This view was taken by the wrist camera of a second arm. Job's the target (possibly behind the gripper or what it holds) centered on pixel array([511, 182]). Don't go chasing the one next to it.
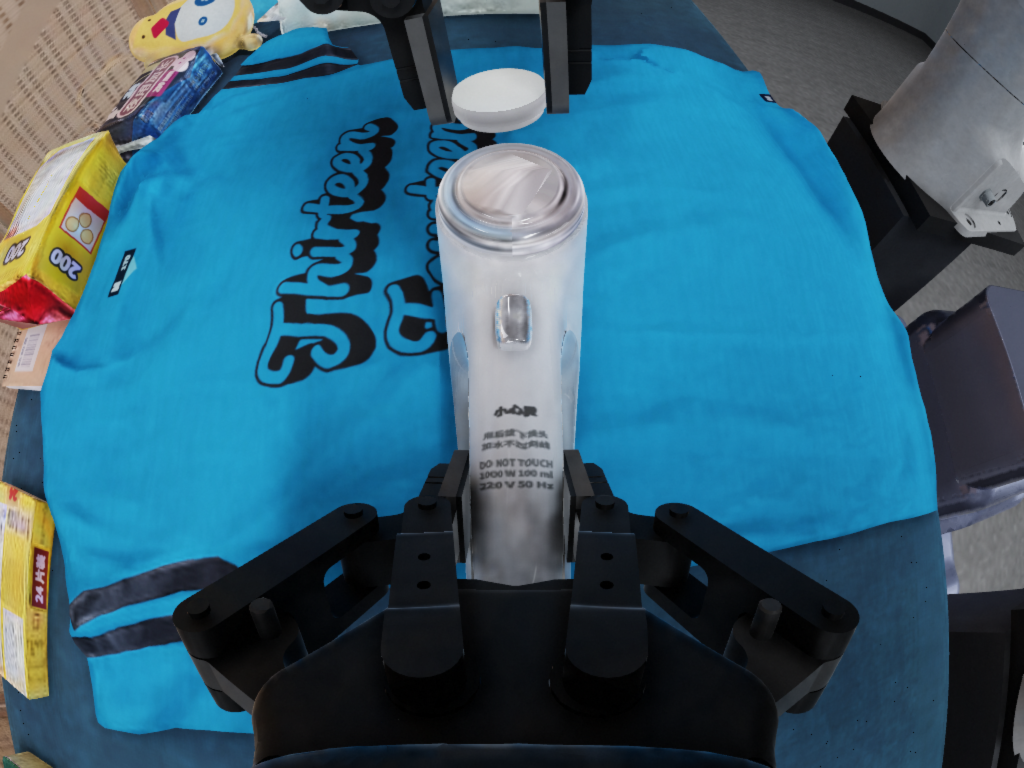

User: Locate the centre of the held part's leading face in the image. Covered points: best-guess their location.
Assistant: [501, 109]
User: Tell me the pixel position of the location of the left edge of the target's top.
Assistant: [456, 184]
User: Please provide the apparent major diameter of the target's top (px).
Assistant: 109 px
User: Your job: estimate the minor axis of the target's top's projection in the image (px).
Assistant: 73 px
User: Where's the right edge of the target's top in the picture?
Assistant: [565, 181]
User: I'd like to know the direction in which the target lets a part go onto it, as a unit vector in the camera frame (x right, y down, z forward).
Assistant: [0.01, 0.36, 0.93]
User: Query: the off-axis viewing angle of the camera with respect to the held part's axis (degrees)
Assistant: 59 degrees
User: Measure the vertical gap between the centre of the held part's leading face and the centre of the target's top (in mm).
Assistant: 32 mm
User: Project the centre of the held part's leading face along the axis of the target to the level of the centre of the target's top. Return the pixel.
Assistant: [503, 179]
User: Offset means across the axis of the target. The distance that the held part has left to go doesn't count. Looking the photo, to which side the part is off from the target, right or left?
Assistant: Left
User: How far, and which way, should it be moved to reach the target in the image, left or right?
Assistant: 3 mm right
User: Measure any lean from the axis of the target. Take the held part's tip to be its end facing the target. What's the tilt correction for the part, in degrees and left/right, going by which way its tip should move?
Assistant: 5° left
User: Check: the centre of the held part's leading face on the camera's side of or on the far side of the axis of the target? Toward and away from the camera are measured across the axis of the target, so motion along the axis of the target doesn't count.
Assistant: far side
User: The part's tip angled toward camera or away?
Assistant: toward
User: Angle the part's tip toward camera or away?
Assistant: away
